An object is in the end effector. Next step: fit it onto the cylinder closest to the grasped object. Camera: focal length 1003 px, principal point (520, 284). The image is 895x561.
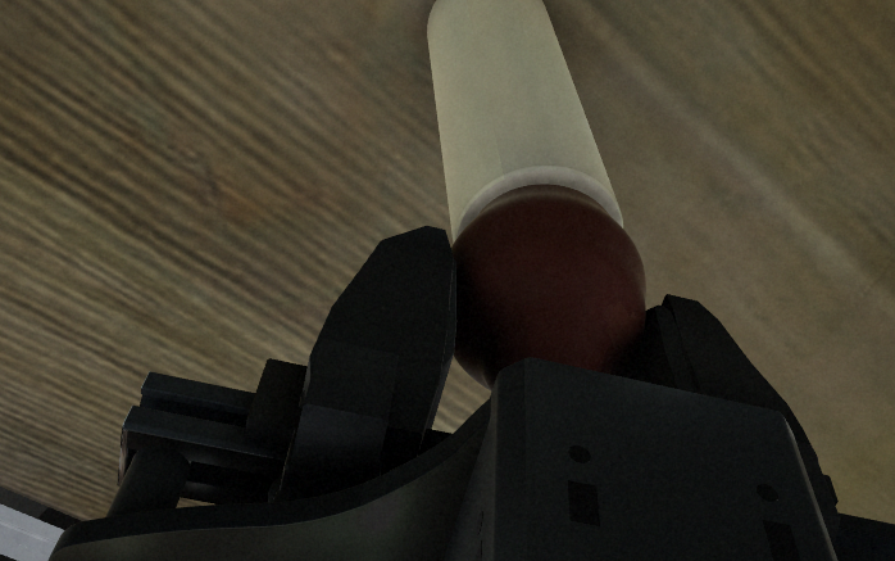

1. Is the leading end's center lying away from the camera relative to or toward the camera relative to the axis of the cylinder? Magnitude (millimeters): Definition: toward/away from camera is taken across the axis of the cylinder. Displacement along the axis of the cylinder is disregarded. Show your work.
Leading end at (543, 247), cylinder at (540, 243)
Gap along the axis ≈ 3.5 mm
Pushed straight on, it lands at (540, 235)
Its miss has a component of 8.1 px toward the camera
Scale that way ≈ 4.75 px/mm
Offset = 8.1 / 4.75 = 1.7 mm
Answer: toward, 1.7 mm

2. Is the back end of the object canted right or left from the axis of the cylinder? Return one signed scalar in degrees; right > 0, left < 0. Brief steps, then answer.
Leading end at (543, 247)
20 mm back along its center line: (543, 326)
If it were straight, that would be at (562, 323)
The difference has a component of 18.7 px left
At about 6.6 px/mm, that's 18.7 / 6.6 = 2.8 mm
Its back end leans asin(2.8 / 20) = 8° that way, so its leading end points right
Answer: -8

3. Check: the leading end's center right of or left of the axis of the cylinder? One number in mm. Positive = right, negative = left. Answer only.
0.4
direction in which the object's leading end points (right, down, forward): [0.01, -0.63, 0.78]
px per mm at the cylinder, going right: 5.9
